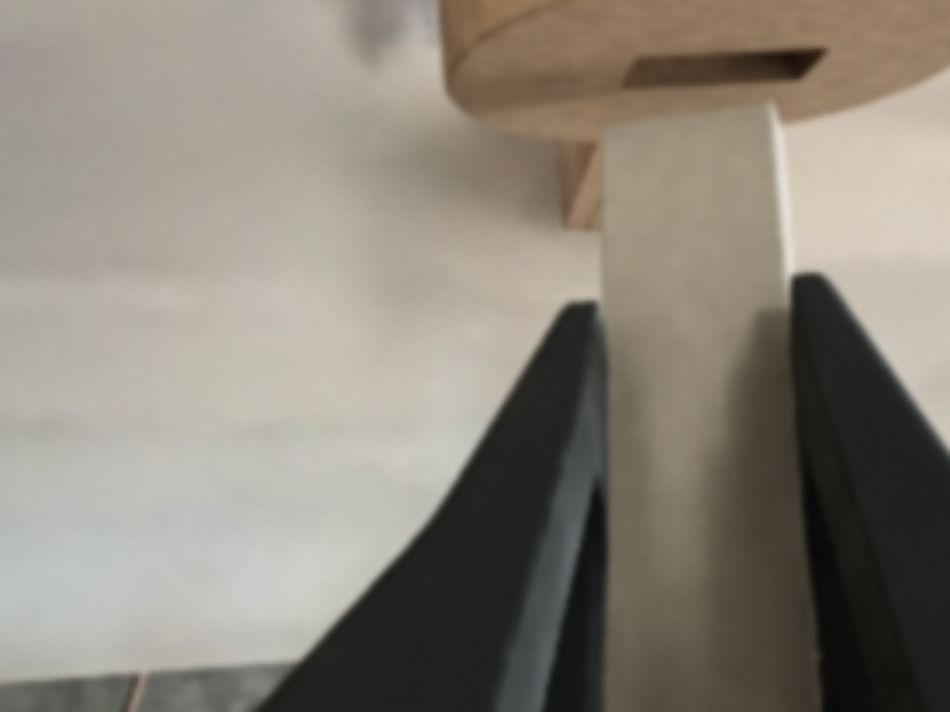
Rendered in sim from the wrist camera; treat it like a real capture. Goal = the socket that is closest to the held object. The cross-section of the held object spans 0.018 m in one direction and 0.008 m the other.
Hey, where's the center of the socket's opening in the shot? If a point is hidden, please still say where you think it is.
(722, 69)

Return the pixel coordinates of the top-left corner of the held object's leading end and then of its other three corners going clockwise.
(600, 123), (772, 99), (783, 137), (620, 160)

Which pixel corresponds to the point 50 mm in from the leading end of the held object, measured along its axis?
(716, 637)

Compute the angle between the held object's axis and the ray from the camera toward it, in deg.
59°

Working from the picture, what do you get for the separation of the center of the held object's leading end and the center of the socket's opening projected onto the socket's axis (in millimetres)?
6.4 mm

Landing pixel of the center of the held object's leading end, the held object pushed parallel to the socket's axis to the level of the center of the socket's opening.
(686, 73)

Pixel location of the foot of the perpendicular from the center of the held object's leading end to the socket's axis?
(730, 126)

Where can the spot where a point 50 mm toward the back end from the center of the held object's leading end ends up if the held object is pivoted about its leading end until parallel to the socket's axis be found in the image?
(760, 636)

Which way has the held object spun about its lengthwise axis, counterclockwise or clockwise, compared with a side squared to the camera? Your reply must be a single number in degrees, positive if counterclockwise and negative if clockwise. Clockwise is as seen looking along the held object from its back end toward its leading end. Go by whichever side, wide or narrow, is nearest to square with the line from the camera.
10

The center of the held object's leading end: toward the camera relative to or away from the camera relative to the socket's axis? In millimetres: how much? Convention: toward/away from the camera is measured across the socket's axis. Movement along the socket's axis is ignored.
toward, 0.4 mm

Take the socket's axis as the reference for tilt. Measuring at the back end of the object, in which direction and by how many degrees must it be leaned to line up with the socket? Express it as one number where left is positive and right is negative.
-4°

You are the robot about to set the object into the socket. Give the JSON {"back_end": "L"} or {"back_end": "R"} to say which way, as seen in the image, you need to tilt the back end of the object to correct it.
{"back_end": "R"}

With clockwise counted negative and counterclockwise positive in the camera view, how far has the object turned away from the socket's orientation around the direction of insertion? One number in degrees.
+23°

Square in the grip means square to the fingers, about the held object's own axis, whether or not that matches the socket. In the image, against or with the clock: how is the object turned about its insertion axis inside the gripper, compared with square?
against the clock

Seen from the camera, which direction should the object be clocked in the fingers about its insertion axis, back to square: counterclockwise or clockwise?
clockwise

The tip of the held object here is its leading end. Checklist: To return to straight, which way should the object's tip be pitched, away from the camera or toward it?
The tip should be pitched 16° toward the camera.

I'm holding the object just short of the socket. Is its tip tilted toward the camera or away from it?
Away from the camera.
